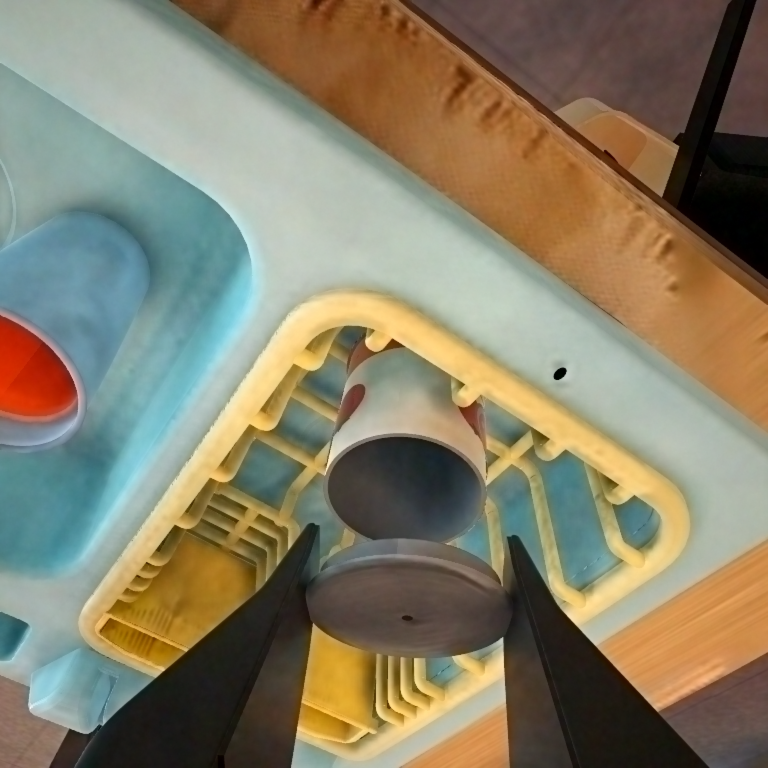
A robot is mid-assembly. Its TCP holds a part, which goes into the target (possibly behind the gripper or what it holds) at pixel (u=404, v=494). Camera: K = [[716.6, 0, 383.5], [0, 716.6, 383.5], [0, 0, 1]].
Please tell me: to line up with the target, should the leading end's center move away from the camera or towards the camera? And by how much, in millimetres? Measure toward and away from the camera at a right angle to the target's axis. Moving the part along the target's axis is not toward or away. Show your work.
Leading end at (409, 586), target at (404, 494)
Gap along the axis ≈ 35.4 mm
Pushed straight in, it lands at (416, 477)
Its miss has a component of 18.3 px towards the camera
Scale that way ≈ 2.68 px/mm
Offset = 18.3 / 2.68 = 6.8 mm
=> 6.8 mm away

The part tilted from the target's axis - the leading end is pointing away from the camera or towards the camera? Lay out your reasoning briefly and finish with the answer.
If it were straight, the part would be seen about 52° from end-on
It's seen about 62° from end-on
Its tail end leans 62 - 52 = 10° away from the camera, so its leading end points towards the camera
=> Towards

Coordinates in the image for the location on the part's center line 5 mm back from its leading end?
(408, 606)

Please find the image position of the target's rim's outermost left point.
(326, 488)

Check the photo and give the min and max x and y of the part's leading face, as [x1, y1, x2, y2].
[319, 537, 502, 626]

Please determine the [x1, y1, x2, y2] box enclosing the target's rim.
[327, 435, 482, 546]

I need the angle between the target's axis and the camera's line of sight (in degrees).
45

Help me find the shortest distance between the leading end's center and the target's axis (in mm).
7.5

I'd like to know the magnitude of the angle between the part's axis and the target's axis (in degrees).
10
